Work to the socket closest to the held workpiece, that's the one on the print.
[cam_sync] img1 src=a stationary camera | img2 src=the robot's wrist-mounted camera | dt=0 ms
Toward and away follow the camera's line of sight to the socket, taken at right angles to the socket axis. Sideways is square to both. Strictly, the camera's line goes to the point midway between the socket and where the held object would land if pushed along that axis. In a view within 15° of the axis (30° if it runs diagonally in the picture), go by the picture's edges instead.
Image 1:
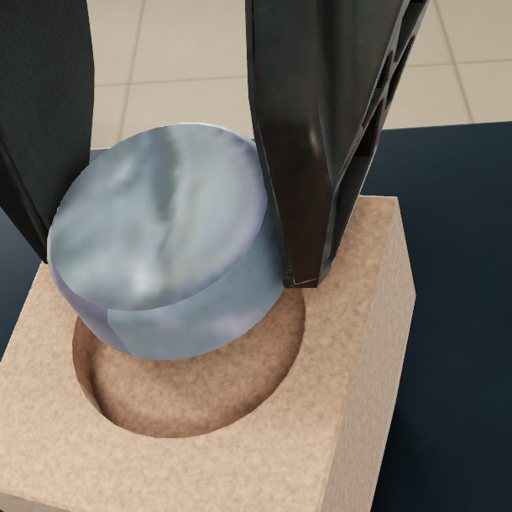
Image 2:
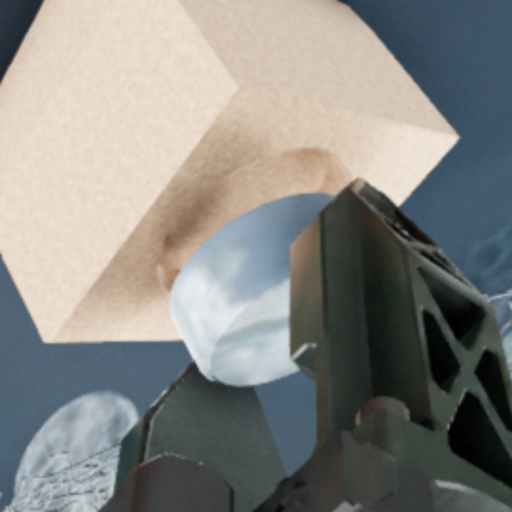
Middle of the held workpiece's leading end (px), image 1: (181, 260)
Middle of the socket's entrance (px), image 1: (182, 325)
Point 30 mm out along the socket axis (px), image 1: (117, 226)
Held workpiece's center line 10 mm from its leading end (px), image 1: (161, 225)
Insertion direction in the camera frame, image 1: [0.43, 0.47, 0.77]
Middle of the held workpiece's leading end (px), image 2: (264, 264)
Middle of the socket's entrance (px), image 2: (257, 228)
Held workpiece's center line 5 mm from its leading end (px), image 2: (277, 286)
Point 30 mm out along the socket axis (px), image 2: (341, 356)
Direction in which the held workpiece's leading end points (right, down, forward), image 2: [-0.48, -0.74, 0.48]
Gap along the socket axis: 10.4 mm
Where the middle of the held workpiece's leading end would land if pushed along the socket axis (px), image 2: (236, 221)
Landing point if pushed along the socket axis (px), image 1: (199, 293)

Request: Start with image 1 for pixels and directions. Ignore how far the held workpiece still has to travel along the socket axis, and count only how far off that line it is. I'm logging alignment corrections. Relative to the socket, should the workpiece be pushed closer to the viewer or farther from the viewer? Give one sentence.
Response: It should be pushed closer to the viewer.

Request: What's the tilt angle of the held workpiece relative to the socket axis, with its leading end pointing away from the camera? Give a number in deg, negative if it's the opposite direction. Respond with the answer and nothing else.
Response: -1

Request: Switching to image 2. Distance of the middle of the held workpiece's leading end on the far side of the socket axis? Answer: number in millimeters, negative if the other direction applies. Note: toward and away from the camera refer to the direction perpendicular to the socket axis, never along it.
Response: -6.1

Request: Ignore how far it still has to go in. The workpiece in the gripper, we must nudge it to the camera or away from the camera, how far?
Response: Away from the camera, 6.1 mm.
